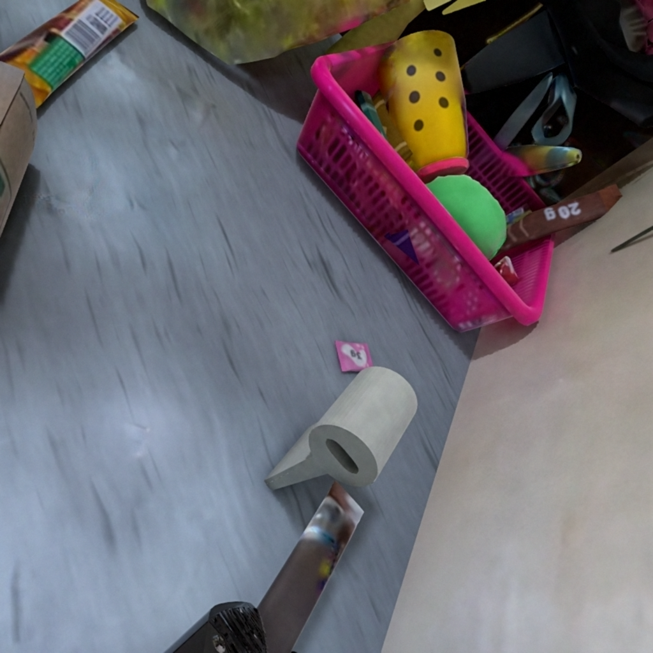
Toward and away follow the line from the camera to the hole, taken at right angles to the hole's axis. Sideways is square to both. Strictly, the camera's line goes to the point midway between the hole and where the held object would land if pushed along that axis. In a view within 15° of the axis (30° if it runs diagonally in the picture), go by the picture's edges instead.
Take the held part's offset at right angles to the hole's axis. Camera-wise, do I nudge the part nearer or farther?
nearer

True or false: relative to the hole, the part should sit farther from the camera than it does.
False

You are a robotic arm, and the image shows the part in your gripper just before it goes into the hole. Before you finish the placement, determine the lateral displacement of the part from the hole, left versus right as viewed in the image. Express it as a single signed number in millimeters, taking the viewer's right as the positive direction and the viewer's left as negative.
+13.9 mm

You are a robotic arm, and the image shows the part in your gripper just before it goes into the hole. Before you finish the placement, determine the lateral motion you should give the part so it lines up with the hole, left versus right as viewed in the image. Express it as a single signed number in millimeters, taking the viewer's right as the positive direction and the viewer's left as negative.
-13.9 mm

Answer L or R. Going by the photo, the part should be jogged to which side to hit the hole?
L

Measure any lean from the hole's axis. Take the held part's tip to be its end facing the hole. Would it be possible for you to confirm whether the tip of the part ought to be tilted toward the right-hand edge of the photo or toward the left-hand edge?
It ought to be tilted toward the right-hand edge.

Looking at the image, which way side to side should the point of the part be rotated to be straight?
Right
